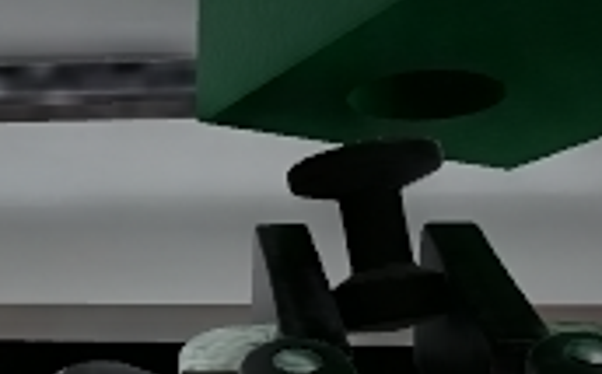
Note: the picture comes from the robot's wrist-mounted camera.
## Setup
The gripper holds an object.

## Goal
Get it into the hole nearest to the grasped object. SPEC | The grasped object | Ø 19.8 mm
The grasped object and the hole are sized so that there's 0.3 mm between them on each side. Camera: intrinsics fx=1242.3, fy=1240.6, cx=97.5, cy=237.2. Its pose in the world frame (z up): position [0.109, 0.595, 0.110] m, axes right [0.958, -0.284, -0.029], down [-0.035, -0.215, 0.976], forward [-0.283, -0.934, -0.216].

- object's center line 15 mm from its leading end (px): [383, 269]
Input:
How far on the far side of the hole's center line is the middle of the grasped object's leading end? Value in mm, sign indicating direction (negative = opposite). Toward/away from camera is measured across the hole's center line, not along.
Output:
-4.8
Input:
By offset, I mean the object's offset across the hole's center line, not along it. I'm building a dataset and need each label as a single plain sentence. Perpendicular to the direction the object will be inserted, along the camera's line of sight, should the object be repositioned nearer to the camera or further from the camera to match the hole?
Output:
It should be repositioned further from the camera.
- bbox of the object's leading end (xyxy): [285, 134, 440, 176]
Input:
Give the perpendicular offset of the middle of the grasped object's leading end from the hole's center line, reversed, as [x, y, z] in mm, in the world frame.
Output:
[8.1, -5.2, 0.0]
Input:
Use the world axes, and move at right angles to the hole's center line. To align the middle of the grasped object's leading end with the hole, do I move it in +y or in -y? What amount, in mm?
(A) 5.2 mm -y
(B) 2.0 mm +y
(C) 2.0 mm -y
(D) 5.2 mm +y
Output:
A
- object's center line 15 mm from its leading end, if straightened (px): [364, 270]
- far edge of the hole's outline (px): [424, 120]
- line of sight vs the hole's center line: 71 deg
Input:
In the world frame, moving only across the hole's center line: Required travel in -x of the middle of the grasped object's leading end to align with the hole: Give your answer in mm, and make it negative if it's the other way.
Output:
-8.1
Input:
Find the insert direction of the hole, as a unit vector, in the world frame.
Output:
[0.00, 0.00, -1.00]
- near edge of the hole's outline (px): [427, 70]
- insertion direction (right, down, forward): [0.03, -0.98, 0.22]
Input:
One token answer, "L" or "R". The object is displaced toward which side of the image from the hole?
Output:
L
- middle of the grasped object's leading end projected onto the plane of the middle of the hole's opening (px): [360, 88]
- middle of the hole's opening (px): [426, 96]
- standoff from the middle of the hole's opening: 9.3 mm
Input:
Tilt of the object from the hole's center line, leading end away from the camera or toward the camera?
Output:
toward
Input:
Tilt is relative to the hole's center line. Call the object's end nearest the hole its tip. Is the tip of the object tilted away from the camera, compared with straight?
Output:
No
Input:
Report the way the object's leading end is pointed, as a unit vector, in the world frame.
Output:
[-0.15, 0.09, -0.98]
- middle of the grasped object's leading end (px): [362, 156]
